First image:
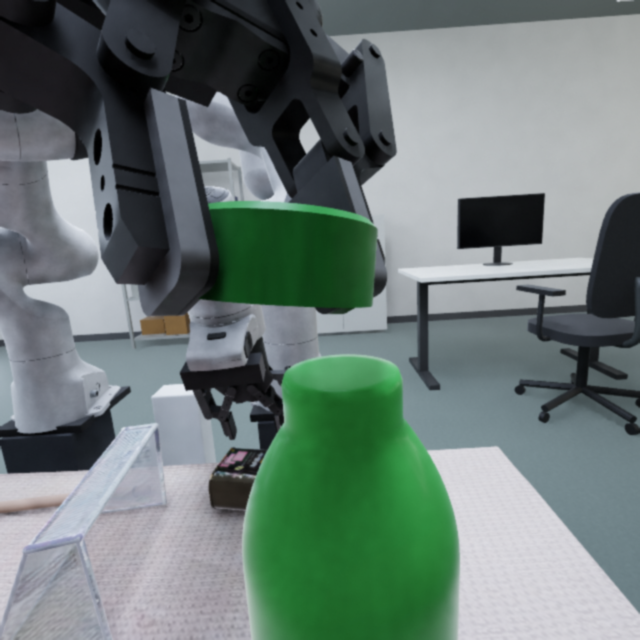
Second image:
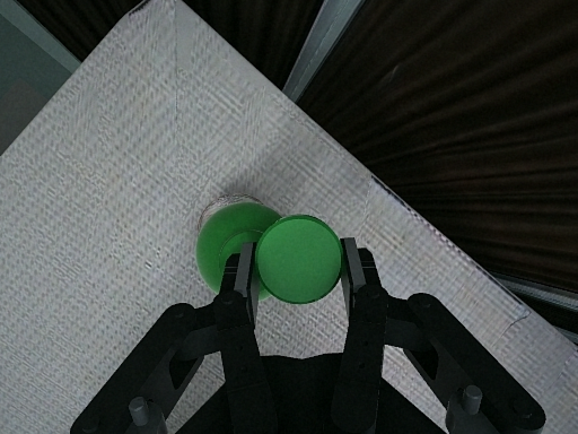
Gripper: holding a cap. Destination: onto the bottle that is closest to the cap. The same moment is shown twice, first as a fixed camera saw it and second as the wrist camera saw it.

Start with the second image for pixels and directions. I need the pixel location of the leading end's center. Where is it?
(299, 255)

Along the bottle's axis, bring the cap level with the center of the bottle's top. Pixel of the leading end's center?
(291, 249)

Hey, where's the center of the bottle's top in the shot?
(250, 262)

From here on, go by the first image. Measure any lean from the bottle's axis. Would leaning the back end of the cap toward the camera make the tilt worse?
No

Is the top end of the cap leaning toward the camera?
No

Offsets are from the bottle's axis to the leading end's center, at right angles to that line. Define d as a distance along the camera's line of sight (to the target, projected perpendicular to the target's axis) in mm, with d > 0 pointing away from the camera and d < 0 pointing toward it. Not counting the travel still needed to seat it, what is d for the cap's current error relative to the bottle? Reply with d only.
-18.6

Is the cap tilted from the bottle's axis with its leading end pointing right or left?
Left

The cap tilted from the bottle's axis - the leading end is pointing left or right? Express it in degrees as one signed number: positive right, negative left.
-7

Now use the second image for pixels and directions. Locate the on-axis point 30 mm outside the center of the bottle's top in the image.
(254, 271)

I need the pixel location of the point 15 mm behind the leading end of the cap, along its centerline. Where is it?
(299, 259)

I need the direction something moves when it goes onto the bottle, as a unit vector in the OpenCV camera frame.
[-0.14, -0.04, 0.99]

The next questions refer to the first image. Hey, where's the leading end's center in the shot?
(281, 300)

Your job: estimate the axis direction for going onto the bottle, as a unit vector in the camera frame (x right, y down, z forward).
[0.06, 0.98, 0.21]

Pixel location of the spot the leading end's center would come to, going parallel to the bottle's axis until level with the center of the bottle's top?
(290, 402)

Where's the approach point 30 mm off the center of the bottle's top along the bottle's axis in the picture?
(335, 264)

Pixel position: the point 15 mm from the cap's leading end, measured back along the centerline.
(285, 231)

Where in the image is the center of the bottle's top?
(341, 371)

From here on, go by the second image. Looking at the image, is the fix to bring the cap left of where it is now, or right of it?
The fix is to bring it left.

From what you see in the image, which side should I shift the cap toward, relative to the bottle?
The left
